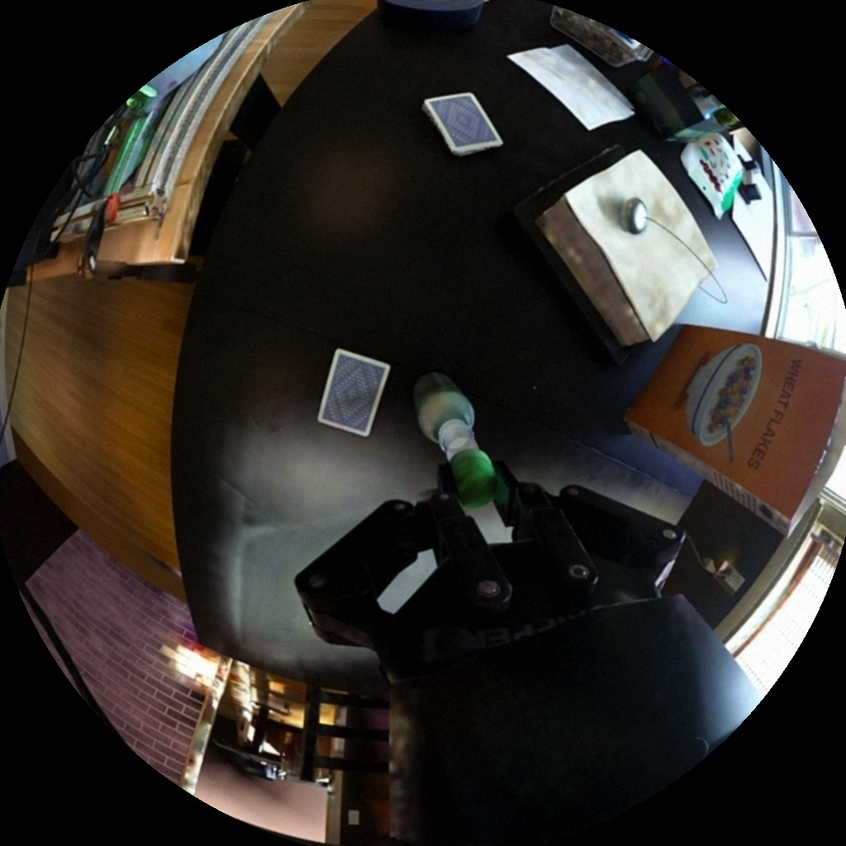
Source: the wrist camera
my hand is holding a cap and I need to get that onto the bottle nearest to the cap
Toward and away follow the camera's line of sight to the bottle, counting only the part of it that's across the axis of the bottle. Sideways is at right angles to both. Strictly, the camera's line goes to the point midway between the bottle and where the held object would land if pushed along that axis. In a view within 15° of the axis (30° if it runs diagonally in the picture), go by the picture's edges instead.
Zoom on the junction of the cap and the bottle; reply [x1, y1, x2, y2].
[430, 410, 530, 510]
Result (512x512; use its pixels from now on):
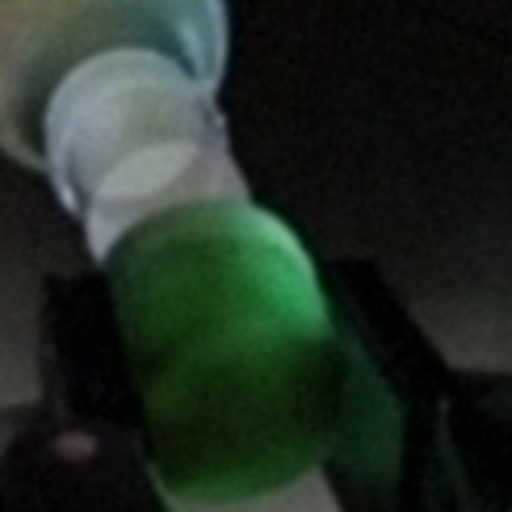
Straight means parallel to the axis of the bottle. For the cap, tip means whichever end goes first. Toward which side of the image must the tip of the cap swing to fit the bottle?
Left
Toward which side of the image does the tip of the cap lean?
Right
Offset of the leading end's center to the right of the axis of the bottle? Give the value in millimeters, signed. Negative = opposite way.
-0.4
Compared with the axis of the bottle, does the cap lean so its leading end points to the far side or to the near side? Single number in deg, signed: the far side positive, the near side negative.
-7
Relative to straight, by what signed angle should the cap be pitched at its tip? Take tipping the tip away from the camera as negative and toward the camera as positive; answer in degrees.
-7°
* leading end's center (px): (198, 291)
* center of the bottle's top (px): (169, 219)
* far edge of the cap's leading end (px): (234, 367)
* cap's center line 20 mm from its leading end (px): (230, 404)
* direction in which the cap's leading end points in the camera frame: [-0.05, -0.46, 0.89]
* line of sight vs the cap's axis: 38°
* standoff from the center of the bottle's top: 18.7 mm
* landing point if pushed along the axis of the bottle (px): (166, 221)
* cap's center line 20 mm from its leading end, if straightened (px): (239, 381)
